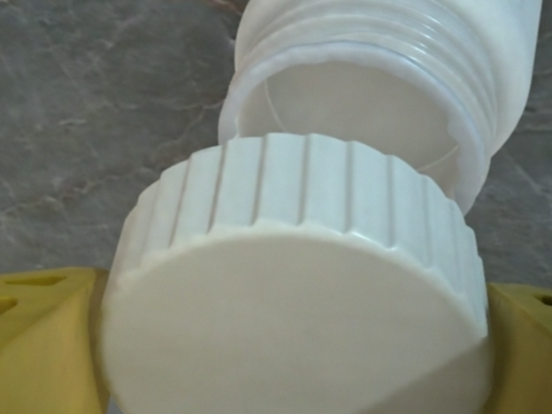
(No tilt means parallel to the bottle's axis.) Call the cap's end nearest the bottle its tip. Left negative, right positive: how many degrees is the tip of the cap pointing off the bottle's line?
-10°
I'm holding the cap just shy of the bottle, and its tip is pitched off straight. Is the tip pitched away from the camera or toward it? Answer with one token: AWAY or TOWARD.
AWAY
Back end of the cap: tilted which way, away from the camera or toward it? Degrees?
Toward the camera, 5°
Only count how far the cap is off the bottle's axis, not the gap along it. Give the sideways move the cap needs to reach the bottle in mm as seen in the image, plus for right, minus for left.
+1 mm
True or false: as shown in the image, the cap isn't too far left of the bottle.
False
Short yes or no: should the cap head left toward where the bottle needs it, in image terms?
No
